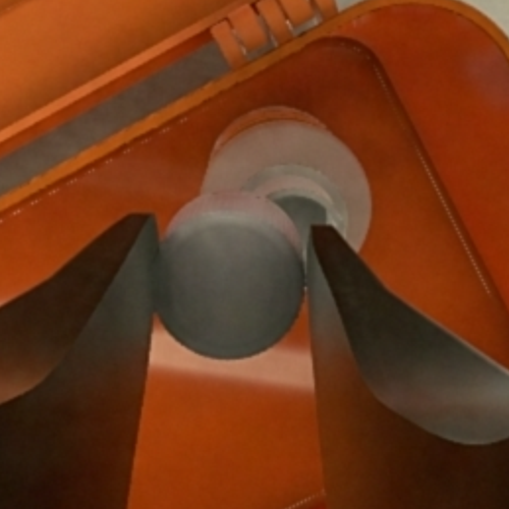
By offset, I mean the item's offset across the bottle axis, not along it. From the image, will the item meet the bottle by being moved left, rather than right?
No
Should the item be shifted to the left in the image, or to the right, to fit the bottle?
It should be shifted to the right.
